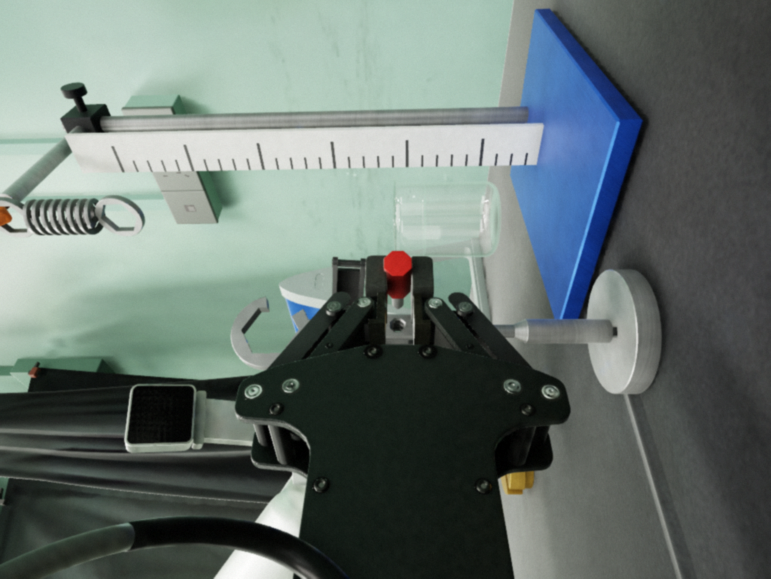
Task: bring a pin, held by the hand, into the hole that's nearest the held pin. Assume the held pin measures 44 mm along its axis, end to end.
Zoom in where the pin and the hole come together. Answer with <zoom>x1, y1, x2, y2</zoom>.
<zoom>350, 260, 450, 360</zoom>
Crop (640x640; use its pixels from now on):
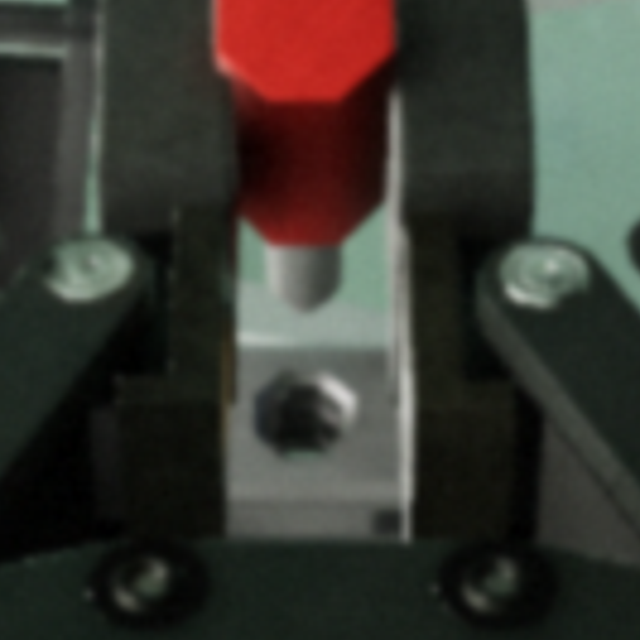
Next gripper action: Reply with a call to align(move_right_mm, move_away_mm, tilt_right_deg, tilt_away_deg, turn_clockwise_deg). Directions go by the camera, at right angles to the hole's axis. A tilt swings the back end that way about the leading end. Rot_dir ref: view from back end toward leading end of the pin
align(0.1, -4.9, 0, 6, 0)
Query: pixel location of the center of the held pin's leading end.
(304, 297)
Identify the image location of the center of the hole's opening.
(303, 415)
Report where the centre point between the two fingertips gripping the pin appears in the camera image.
(313, 79)
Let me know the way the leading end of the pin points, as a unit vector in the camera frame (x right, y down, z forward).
[0.02, 0.39, 0.92]
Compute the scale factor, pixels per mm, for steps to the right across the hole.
14.3
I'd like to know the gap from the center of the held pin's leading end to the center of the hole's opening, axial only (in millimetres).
8.6
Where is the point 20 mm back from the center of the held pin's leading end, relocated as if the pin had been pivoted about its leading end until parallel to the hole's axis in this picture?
(307, 153)
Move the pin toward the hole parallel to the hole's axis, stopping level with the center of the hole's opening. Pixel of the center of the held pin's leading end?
(303, 352)
